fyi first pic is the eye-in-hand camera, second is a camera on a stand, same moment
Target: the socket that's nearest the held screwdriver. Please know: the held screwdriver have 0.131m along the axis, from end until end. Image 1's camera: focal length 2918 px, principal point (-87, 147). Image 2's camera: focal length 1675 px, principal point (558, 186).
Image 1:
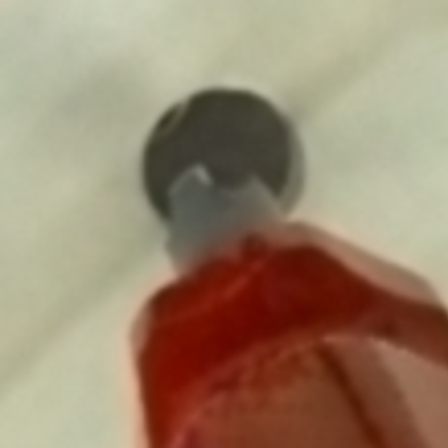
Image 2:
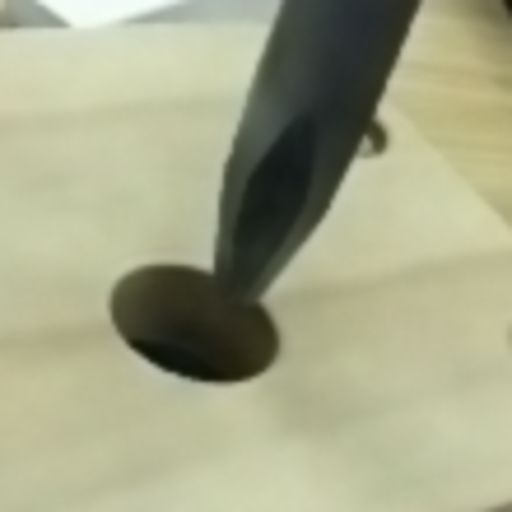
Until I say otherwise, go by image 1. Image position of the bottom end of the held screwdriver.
(203, 186)
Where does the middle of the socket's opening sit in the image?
(224, 168)
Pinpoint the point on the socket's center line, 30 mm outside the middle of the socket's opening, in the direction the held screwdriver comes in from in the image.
(263, 211)
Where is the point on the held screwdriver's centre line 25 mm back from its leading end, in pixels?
(239, 269)
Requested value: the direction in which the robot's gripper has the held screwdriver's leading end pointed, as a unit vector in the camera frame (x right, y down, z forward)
[-0.02, -0.26, 0.96]
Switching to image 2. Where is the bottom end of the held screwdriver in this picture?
(234, 294)
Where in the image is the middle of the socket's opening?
(196, 320)
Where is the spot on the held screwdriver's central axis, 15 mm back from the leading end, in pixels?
(294, 143)
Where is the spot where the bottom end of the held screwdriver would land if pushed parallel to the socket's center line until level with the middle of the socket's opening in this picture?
(222, 320)
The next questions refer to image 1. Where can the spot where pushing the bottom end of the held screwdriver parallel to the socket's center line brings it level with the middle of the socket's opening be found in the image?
(200, 182)
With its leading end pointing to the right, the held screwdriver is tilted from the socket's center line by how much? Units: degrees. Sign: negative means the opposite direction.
-1.2
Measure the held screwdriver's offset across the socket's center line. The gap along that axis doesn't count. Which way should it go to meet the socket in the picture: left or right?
Right
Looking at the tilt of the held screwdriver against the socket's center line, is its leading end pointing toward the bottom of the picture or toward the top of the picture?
up
